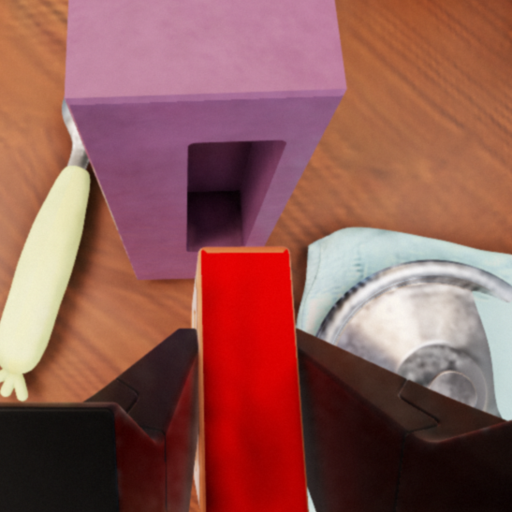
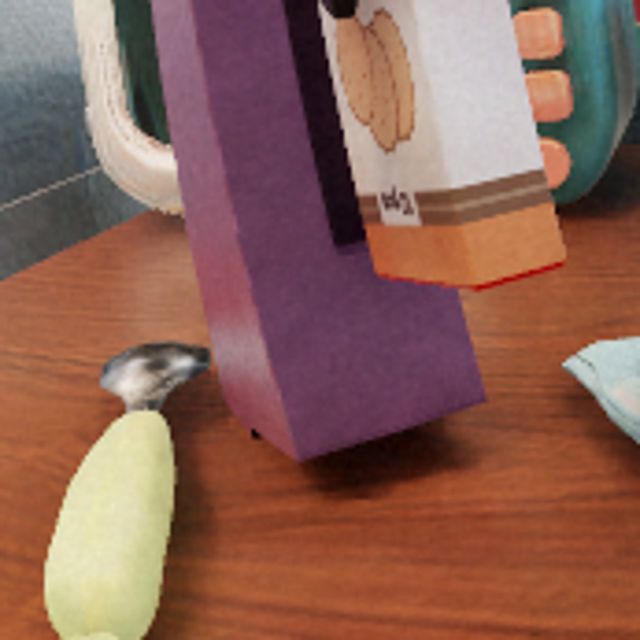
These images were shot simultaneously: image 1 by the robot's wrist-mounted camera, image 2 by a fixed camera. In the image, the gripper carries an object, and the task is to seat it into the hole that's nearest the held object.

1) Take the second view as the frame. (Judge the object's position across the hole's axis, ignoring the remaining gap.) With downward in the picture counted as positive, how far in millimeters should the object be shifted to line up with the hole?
-4.5 mm
